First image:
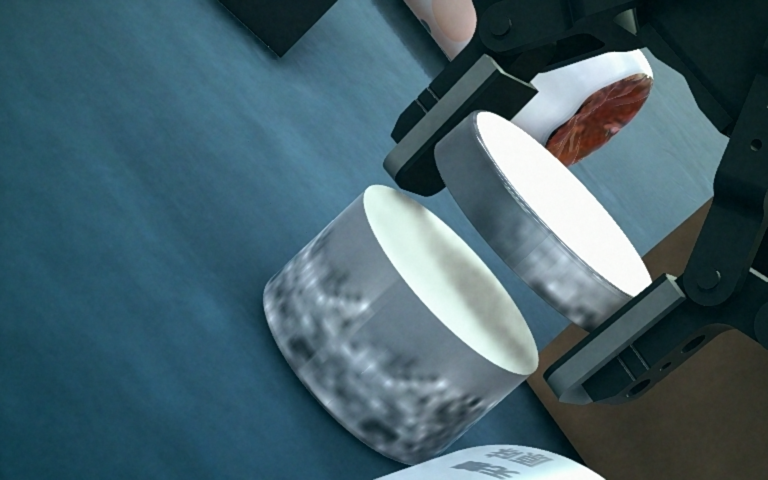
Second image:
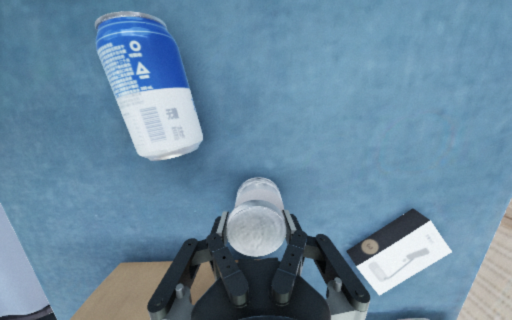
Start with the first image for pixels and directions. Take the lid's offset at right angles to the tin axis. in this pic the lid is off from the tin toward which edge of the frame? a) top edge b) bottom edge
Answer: b
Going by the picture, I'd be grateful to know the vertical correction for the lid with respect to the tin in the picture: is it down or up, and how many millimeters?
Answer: Up, 5.1 mm
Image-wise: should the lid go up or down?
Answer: Up
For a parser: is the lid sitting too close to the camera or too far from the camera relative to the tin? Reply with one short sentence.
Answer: It is too far from the camera.
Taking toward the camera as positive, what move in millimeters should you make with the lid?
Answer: 2.1 mm
